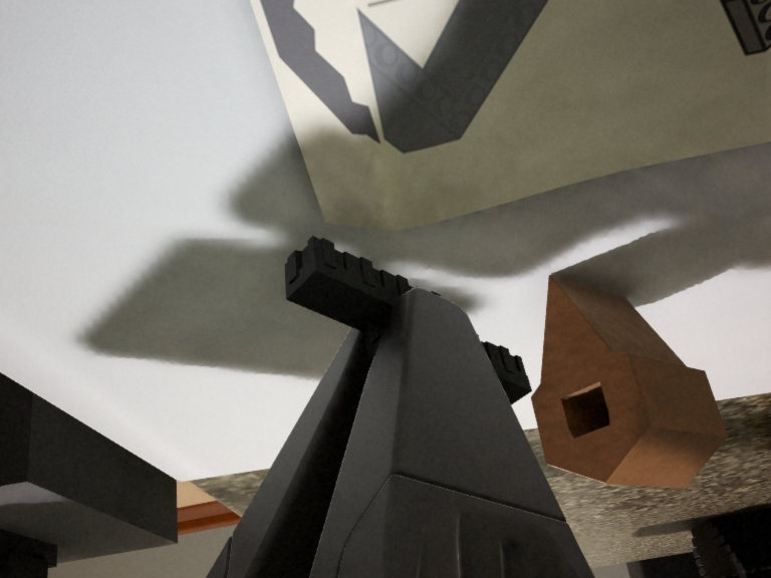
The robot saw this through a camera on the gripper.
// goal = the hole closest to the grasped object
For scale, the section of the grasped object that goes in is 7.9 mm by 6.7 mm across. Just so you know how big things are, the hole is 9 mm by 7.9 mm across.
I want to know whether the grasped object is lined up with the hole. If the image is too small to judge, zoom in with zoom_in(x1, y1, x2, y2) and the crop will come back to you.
zoom_in(430, 280, 670, 520)
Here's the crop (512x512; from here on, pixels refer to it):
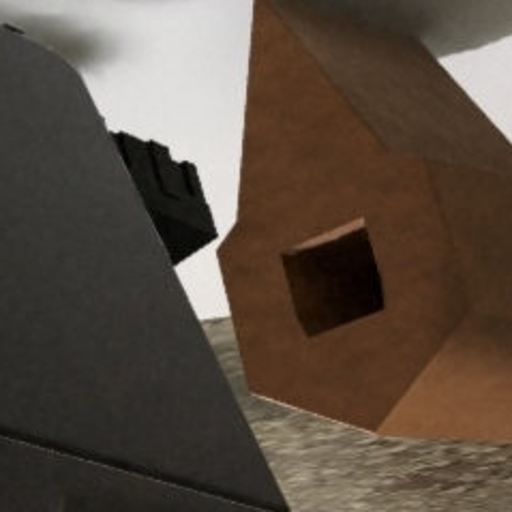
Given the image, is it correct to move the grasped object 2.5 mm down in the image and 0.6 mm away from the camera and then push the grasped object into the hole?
No. Tilt the grasped object's back end 11 degrees down in the image and 4 degrees towards the camera, pivoting on its leading end. Twist it 11 degrees clockwise, as seen from its back end. Then make that move, and guide it straight in.
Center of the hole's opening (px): (332, 279)
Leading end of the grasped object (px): (177, 224)
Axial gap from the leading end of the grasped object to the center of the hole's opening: 20.9 mm
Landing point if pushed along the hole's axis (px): (342, 250)
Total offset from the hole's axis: 2.6 mm
